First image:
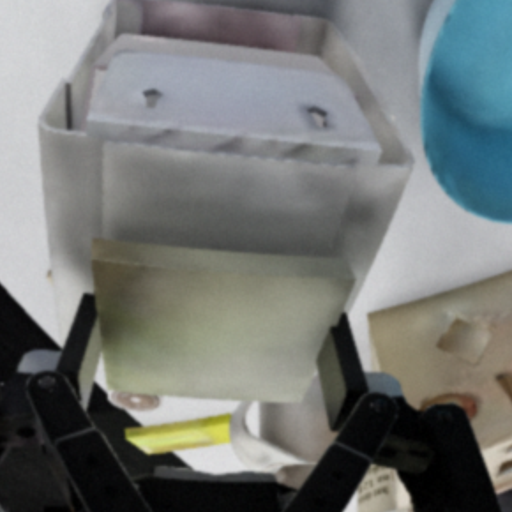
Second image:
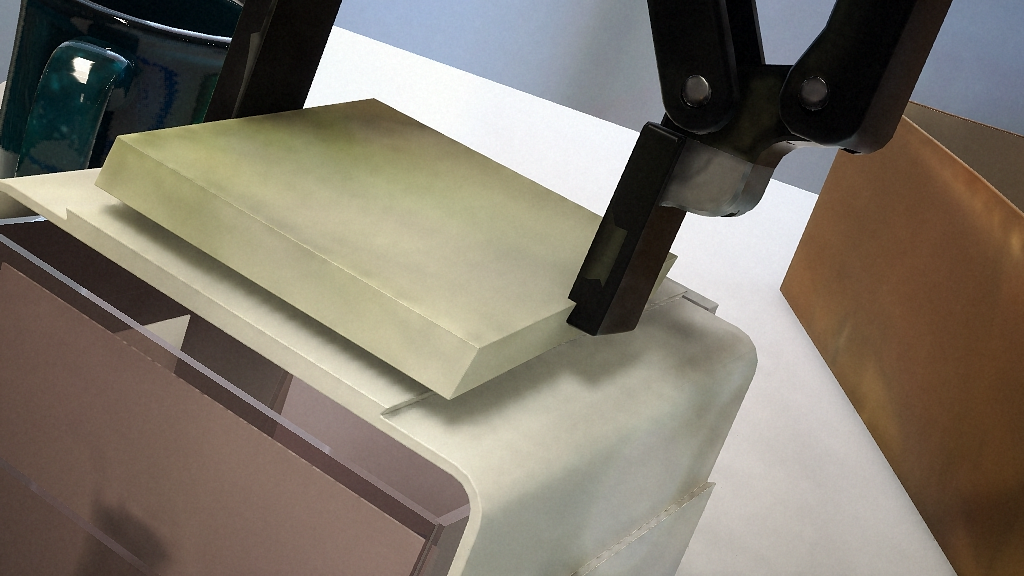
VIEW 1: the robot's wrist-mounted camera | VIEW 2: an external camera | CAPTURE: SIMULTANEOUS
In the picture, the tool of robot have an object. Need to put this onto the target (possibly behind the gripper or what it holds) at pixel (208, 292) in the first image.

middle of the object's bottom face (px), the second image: [393, 245]
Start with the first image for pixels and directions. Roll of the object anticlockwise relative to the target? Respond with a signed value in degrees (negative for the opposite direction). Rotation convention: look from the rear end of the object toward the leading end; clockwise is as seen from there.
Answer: 2
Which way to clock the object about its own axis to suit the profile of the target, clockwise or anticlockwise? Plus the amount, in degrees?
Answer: clockwise, 2°
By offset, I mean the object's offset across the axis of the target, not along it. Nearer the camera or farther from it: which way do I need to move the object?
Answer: Nearer the camera.
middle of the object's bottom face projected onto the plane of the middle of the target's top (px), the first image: [210, 316]
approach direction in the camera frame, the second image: [-0.32, 0.88, 0.36]
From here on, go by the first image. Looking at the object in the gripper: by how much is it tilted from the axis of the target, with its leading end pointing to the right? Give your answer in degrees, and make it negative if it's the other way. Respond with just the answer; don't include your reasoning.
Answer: 0
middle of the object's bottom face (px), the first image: [210, 326]
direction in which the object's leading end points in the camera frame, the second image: [-0.31, 0.87, 0.37]
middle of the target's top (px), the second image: [414, 251]
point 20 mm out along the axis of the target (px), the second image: [446, 158]
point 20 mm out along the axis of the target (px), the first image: [207, 340]
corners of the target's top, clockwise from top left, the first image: [101, 142], [360, 168], [276, 381], [105, 368]
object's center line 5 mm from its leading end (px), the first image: [210, 337]
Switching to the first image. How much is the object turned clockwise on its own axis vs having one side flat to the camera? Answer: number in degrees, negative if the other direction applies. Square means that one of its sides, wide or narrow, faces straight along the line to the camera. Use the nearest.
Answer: 4
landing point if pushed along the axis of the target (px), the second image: [386, 267]
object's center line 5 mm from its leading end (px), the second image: [400, 221]
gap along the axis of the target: 4.6 mm
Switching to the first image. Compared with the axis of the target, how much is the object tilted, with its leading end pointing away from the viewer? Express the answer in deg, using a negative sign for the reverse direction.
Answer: -1
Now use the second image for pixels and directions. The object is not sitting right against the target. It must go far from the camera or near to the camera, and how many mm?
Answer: Far from the camera, by 12.4 mm.
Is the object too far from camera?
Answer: No
